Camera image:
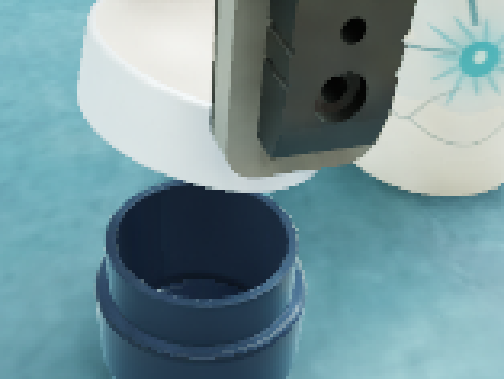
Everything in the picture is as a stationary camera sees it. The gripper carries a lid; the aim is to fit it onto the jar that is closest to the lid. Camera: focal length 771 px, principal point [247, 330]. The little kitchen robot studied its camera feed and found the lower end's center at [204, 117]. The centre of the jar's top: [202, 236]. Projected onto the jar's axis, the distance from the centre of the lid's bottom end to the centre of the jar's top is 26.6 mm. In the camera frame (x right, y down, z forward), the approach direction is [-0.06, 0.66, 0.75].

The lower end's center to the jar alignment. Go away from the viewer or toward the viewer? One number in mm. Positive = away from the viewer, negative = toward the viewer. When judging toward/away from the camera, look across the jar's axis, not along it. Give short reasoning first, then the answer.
Lower end at [204, 117], jar at [202, 236]
Gap along the axis ≈ 26.6 mm
Pushed straight on, it lands at [201, 242]
Its miss has a component of 6.2 px toward the viewer
Scale that way ≈ 3.6 px/mm
Offset = 6.2 / 3.6 = 1.7 mm
Answer: 1.7
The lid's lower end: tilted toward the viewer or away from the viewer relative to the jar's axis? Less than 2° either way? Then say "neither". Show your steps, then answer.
If it were straight, the lid would be seen about 57° from end-on
It's seen about 63° from end-on
Its back end leans 63 - 57 = 6° away from the viewer, so its lower end points toward the viewer
Answer: Toward
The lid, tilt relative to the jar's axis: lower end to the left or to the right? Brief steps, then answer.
Lower end at [204, 117]
10 mm back along its center line: [220, 58]
If it were straight, that would be at [205, 59]
The difference has a component of 14.6 px to the right
At about 6.66 px/mm, that's 14.6 / 6.66 = 2.2 mm
Its back end leans asin(2.2 / 10) = 13° that way, so its lower end points to the left
Answer: Left
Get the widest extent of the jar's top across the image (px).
194 px
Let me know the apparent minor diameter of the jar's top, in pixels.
129 px
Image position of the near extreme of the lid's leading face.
[205, 187]
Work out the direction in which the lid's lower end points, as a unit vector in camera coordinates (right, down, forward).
[-0.27, 0.71, 0.65]
